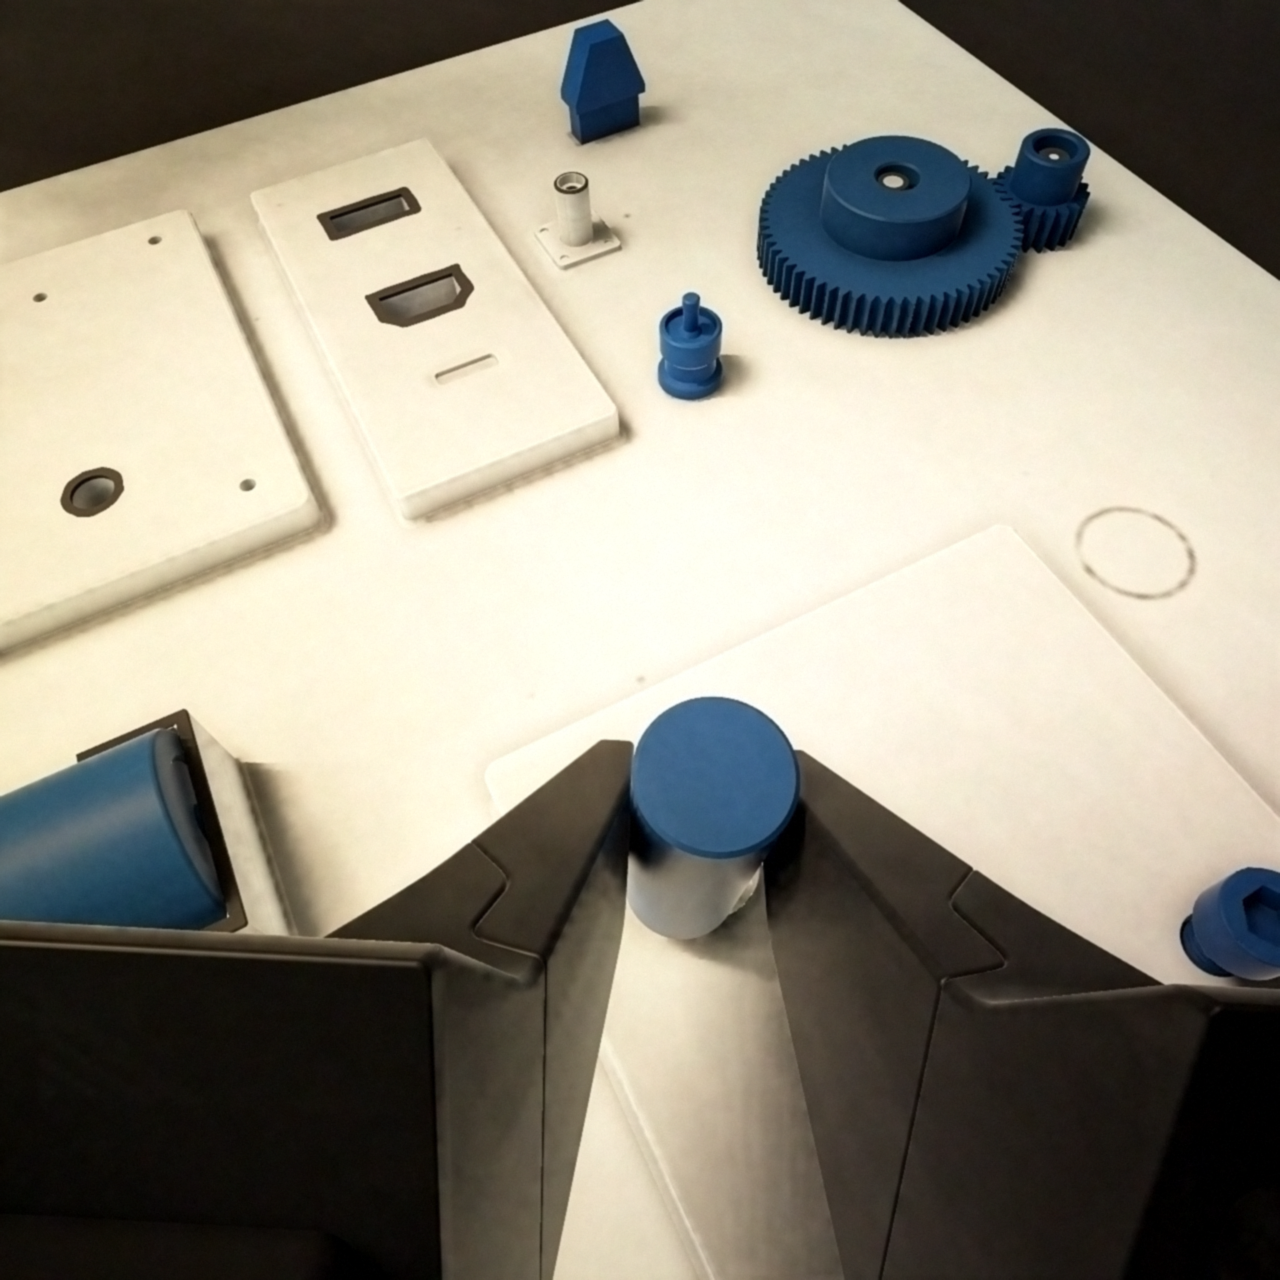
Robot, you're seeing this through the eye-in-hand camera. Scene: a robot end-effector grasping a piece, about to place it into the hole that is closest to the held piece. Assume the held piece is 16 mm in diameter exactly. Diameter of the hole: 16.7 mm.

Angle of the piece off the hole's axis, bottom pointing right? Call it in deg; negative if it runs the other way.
-4

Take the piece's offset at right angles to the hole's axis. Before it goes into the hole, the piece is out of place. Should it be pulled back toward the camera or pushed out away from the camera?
Pushed out

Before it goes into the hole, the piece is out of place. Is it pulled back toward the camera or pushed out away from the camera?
Pulled back

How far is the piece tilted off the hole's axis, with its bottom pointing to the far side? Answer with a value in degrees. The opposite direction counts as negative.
5

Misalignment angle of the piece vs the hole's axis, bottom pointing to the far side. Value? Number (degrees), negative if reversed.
5
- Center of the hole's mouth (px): [703, 863]
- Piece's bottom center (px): [680, 881]
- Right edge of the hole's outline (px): [759, 866]
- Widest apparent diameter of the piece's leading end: 115 px
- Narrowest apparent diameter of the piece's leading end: 112 px
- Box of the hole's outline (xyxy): [648, 810, 758, 919]
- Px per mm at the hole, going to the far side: 6.5

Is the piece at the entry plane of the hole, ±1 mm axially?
No
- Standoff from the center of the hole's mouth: 7.5 mm
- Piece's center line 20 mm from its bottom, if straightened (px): [680, 833]
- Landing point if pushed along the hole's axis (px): [680, 896]
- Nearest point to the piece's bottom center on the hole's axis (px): [704, 847]
